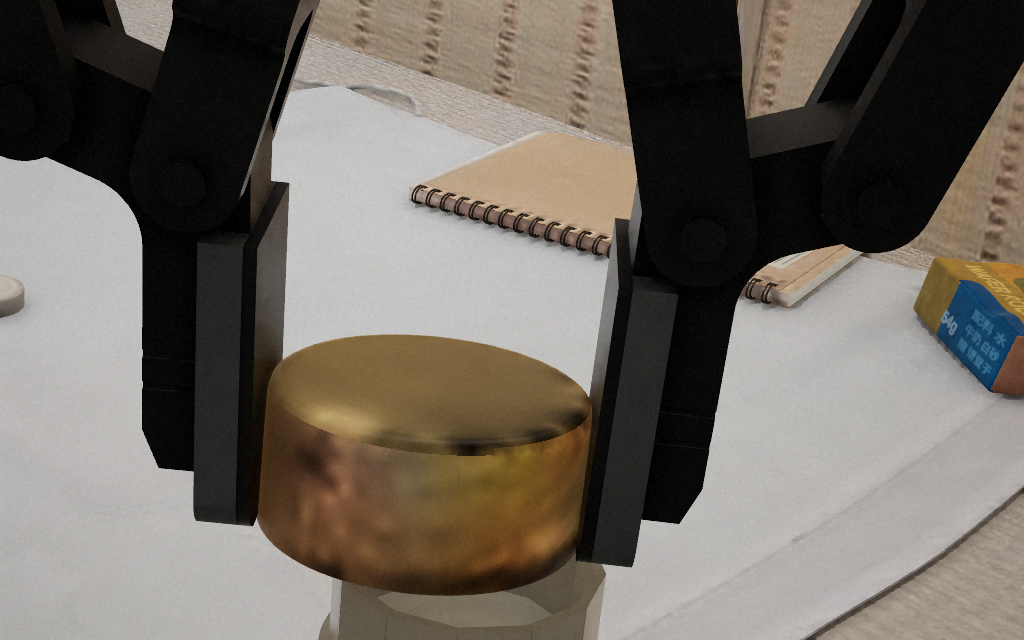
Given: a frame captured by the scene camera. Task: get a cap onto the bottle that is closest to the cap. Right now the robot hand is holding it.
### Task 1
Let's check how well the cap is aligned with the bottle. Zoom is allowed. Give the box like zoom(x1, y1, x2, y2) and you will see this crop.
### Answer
zoom(120, 20, 740, 640)
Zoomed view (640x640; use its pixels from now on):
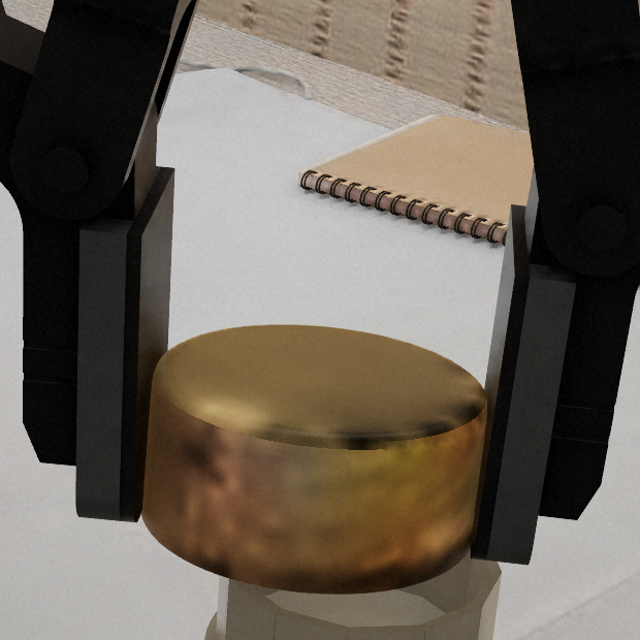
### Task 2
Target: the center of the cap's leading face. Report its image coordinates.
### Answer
(308, 518)
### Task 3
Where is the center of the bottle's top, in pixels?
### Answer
(361, 555)
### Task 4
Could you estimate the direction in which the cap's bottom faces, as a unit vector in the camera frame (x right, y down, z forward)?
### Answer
[-0.11, 0.95, 0.30]
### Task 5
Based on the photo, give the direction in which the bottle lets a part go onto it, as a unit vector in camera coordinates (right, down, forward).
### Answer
[-0.09, 0.92, 0.38]
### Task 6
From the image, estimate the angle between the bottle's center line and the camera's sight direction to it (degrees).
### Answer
59
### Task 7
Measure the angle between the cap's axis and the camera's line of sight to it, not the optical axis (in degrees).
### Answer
66
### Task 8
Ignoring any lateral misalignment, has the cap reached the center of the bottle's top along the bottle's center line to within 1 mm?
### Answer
No
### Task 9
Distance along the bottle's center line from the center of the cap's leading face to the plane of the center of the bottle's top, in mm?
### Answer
5.7 mm
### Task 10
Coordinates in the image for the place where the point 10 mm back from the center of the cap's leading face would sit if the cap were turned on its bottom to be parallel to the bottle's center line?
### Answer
(314, 445)
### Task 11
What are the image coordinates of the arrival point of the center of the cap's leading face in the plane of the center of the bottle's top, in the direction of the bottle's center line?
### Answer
(305, 559)
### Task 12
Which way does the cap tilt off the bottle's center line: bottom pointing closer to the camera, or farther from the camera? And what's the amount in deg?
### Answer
5 degrees closer
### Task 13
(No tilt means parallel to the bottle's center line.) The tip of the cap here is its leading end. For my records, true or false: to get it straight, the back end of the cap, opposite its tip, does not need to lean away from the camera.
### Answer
True
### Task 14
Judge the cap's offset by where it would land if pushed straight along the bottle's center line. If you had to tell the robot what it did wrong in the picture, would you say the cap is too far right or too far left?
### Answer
I'd say it's too far left.
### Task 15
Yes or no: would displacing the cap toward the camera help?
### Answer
No
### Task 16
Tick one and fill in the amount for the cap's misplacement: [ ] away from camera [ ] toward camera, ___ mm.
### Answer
Toward camera, 1.9 mm
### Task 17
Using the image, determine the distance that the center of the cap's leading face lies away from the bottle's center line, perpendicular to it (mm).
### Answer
7.2
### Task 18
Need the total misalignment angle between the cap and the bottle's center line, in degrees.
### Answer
5
